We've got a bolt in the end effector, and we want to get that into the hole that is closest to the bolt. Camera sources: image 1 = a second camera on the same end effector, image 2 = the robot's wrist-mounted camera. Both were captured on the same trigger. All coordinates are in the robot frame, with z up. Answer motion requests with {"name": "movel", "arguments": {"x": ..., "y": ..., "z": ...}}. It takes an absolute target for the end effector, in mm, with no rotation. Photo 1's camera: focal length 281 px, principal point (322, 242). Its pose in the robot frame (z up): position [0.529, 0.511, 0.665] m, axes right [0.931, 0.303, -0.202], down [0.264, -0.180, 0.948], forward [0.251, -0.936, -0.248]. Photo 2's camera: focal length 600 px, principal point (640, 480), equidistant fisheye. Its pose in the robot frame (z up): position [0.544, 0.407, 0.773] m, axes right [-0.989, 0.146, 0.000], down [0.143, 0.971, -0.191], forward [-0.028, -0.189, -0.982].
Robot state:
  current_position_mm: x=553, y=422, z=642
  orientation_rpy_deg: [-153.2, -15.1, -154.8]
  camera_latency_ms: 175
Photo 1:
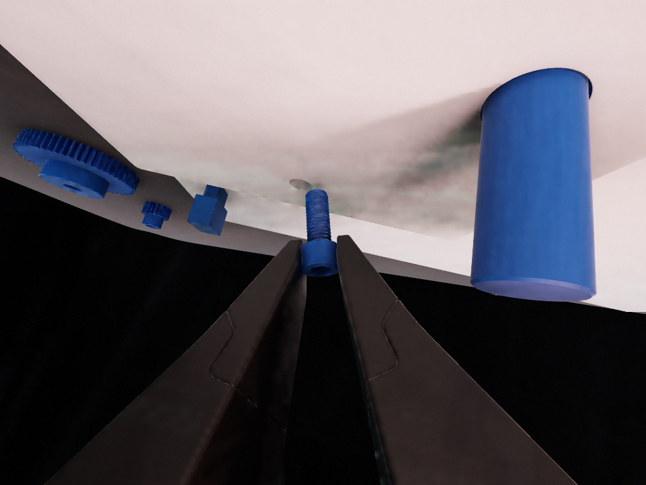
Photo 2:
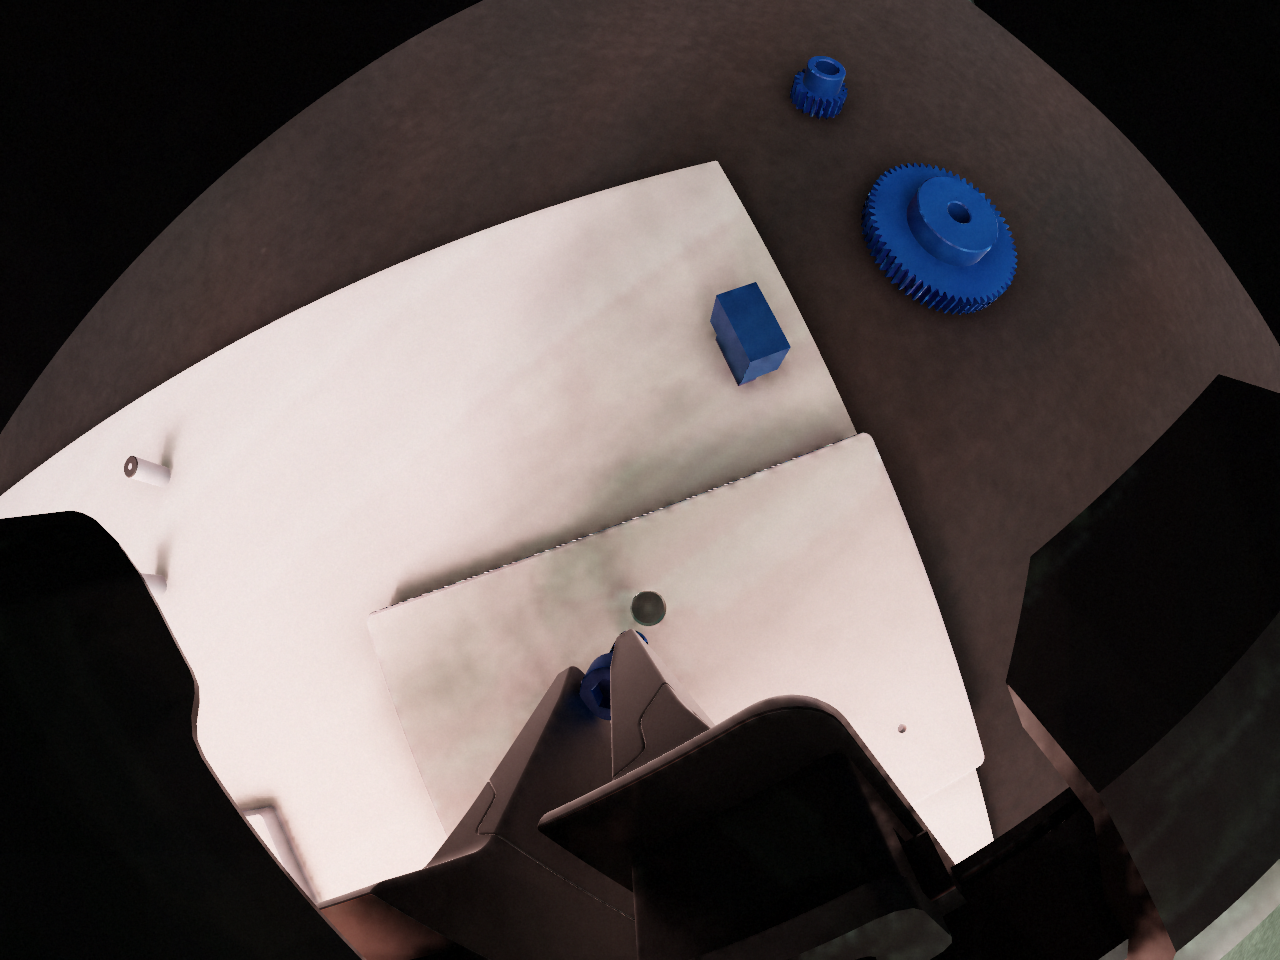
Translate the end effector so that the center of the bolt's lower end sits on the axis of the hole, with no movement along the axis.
{"name": "movel", "arguments": {"x": 548, "y": 414, "z": 642}}
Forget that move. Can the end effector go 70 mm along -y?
{"name": "movel", "arguments": {"x": 553, "y": 352, "z": 642}}
